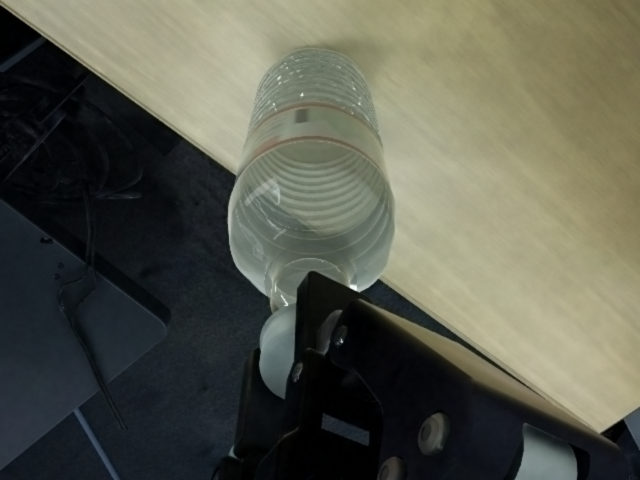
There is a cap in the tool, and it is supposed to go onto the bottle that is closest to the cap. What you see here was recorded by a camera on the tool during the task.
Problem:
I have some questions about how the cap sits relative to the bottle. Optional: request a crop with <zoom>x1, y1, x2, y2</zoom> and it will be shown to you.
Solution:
<zoom>230, 250, 430, 450</zoom>
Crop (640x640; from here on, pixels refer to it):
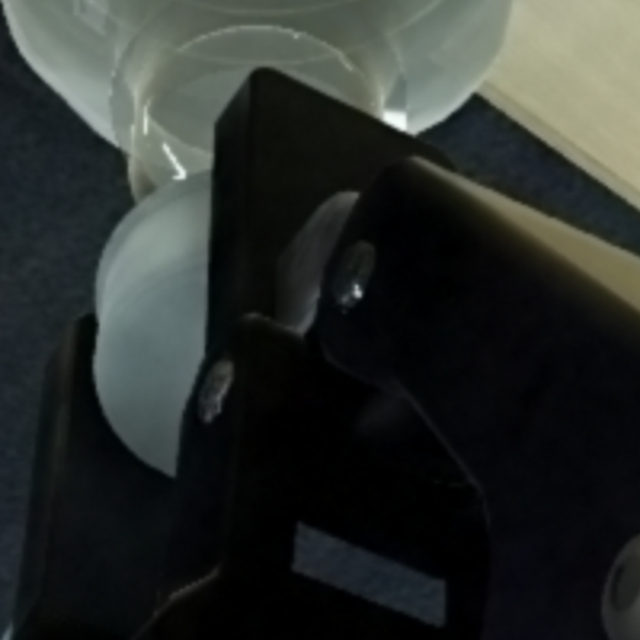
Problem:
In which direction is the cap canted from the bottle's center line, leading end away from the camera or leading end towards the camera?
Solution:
away
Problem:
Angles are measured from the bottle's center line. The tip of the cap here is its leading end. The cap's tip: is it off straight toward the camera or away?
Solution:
Away, by 2.6°.
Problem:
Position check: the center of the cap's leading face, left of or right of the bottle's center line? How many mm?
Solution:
right, 0.3 mm
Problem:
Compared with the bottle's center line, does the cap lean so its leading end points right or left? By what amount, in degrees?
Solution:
right, 2.8 degrees
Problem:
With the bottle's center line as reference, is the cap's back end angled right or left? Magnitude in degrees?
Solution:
left, 2.8 degrees
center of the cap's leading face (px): (258, 298)
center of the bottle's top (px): (257, 130)
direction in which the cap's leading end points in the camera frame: [0.05, -0.48, 0.88]
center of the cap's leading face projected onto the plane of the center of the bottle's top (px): (260, 129)
